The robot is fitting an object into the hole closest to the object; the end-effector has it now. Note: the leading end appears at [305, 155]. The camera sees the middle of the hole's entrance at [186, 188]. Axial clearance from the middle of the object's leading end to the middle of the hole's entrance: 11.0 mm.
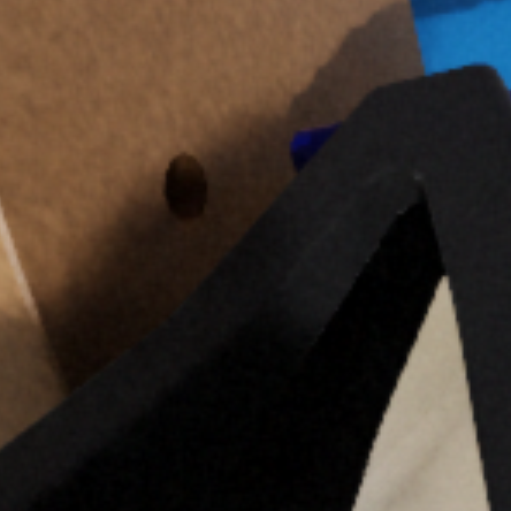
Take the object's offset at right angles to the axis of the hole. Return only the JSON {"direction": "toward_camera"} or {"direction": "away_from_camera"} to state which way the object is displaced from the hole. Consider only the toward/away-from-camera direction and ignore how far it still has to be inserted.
{"direction": "away_from_camera"}
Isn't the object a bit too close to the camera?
No
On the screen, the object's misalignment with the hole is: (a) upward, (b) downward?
(a) upward
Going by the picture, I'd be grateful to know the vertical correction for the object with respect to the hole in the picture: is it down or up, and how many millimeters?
Down, 3.0 mm
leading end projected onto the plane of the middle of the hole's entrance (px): [228, 160]
